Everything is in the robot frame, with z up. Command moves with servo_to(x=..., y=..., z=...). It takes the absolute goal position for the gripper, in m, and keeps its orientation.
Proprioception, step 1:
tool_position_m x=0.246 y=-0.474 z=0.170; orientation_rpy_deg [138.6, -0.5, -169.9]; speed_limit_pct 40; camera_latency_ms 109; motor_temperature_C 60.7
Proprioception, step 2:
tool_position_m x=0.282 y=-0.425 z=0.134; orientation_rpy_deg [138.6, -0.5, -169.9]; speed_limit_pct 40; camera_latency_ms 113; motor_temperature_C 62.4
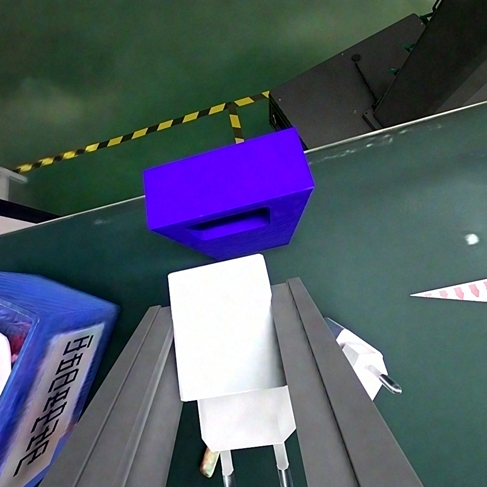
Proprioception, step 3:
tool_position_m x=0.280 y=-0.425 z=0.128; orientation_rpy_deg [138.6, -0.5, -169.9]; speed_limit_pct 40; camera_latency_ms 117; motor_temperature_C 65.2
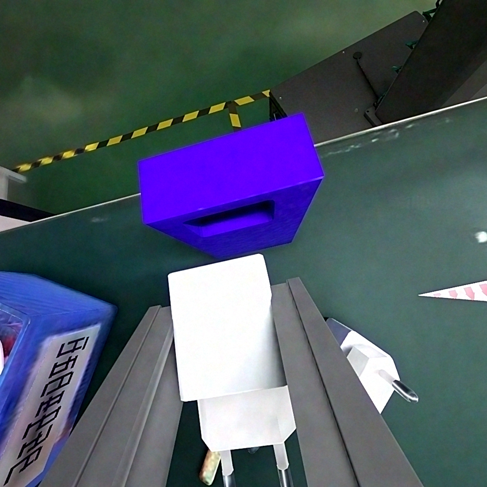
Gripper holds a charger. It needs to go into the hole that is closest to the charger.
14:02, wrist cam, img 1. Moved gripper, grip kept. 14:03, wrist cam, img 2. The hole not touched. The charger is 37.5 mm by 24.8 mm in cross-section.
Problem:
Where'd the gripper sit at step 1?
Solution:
x=0.246 y=-0.474 z=0.170
